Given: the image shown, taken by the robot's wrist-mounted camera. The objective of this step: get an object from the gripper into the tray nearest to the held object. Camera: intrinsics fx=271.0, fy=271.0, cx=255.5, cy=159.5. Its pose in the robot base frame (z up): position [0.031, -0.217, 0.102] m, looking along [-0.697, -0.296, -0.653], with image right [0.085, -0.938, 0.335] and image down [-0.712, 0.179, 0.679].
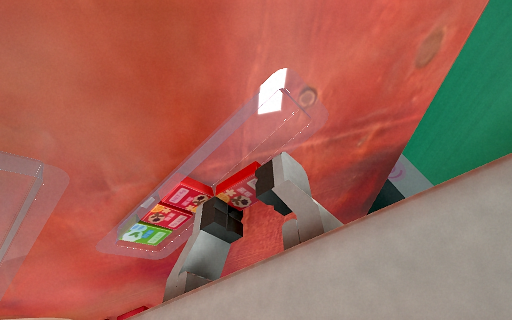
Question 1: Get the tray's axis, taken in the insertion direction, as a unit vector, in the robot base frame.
[0.00, 0.00, -1.00]
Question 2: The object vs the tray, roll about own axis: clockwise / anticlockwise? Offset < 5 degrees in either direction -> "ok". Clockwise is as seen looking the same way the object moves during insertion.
ok
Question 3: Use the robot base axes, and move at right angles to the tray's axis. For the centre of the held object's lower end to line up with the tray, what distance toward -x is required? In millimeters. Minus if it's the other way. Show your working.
Move to the right ≈ -18.4 mm, along [0.23, -0.97, 0.00]
Move further from the camera ≈ 8.8 mm, along [-0.97, -0.23, 0.00]
x: -18.4 × 0.23 + 8.8 × -0.97 = -12.8 mm
Answer: 12.8
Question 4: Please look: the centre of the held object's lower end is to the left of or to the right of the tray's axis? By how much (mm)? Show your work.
Leading end at x=246, y=181, tray at x=208, y=185
Gap along the axis ≈ 12.8 mm
Pushed straight in, it lands at x=238, y=162
Its miss has a component of 36.5 px to the right
Scale that way ≈ 1.98 px/mm
Offset = 36.5 / 1.98 = 18.4 mm
Answer: Right, 18.4 mm
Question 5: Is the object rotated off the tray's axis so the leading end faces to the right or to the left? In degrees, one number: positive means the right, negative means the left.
18
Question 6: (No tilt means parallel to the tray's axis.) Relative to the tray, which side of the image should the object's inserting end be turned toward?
Left
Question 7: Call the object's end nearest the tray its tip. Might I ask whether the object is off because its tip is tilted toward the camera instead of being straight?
No
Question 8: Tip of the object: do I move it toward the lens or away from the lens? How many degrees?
Toward the lens, 5°
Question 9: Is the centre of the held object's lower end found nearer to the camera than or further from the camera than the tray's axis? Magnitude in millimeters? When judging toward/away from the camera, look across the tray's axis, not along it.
Nearer, 8.8 mm
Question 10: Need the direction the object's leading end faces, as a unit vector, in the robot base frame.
[0.00, -0.31, -0.95]
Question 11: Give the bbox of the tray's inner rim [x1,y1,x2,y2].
[113, 87, 313, 252]
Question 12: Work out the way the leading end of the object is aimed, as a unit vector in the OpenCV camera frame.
[-0.02, -0.70, 0.72]
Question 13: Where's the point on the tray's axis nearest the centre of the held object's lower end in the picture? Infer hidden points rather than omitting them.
x=214, y=205
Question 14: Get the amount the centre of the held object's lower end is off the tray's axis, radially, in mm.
20.4 mm
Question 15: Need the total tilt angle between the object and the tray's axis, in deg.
18 degrees
